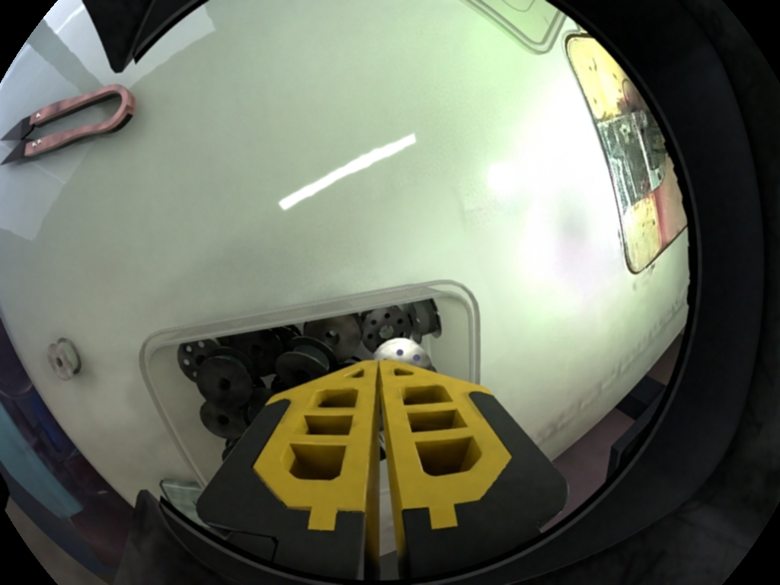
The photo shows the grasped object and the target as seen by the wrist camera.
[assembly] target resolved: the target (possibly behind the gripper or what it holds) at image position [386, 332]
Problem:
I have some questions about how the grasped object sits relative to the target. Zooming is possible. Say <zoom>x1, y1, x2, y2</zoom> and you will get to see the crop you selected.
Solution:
<zoom>300, 290, 430, 420</zoom>
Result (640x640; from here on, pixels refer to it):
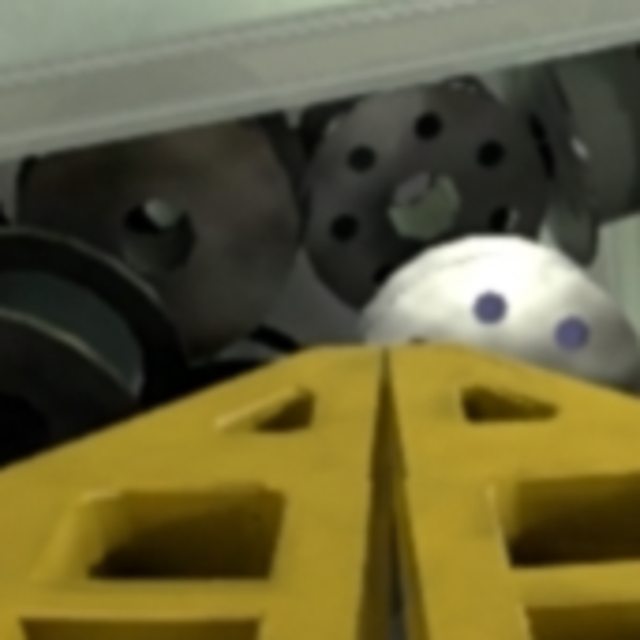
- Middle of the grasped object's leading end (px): (489, 374)
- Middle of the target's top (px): (425, 206)
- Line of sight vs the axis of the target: 25 degrees
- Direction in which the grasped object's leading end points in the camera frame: [-0.07, 0.00, 1.00]
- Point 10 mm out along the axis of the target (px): (456, 252)
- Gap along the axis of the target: 14.7 mm
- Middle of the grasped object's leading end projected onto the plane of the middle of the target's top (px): (440, 296)
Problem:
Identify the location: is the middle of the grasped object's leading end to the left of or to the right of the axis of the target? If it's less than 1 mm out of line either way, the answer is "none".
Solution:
Right
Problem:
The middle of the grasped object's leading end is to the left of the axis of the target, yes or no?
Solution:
No
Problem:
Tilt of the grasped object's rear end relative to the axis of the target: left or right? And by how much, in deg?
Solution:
10 degrees left
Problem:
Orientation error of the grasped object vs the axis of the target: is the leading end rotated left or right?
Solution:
Right
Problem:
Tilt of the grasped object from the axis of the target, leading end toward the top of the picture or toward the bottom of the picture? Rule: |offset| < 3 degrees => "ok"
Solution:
Down
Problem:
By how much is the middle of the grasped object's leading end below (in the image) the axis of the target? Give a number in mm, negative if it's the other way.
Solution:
+8.1
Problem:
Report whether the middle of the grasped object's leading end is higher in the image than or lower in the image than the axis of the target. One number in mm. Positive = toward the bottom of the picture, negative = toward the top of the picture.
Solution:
+8.1
